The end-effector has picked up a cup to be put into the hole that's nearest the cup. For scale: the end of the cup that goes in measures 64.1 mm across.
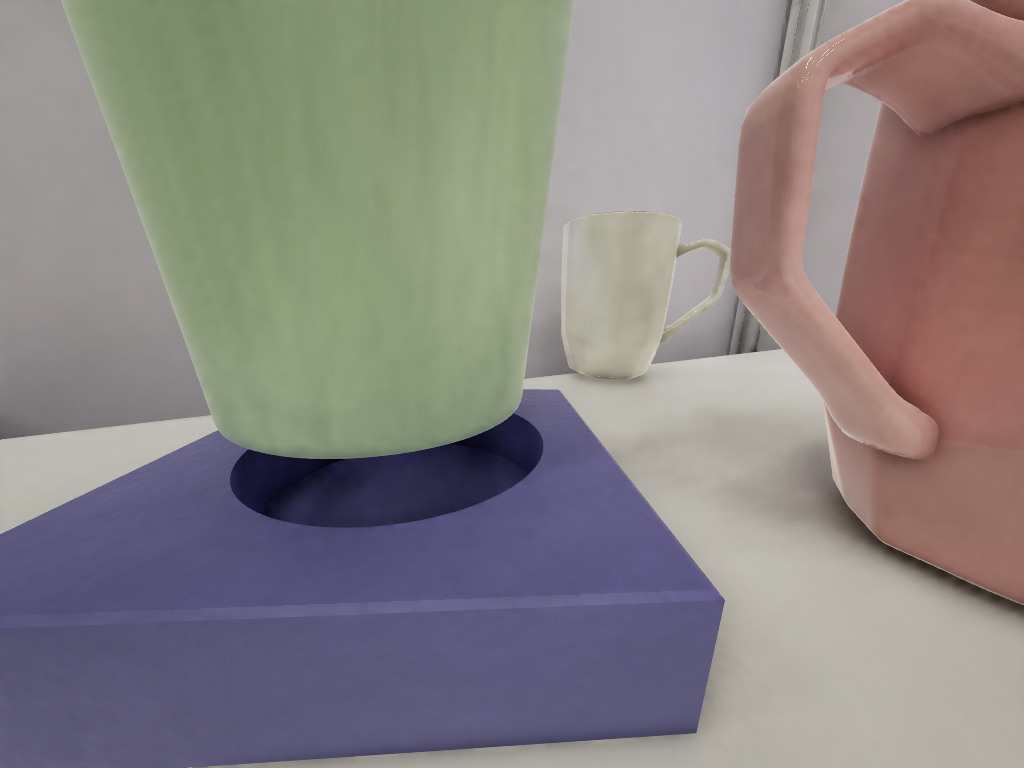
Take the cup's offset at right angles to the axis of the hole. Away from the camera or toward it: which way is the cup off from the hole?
toward
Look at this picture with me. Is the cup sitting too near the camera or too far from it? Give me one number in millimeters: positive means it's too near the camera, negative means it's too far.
+2.3 mm
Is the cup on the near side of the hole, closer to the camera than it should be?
Yes
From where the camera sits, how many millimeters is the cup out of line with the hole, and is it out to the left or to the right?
3.4 mm, to the left
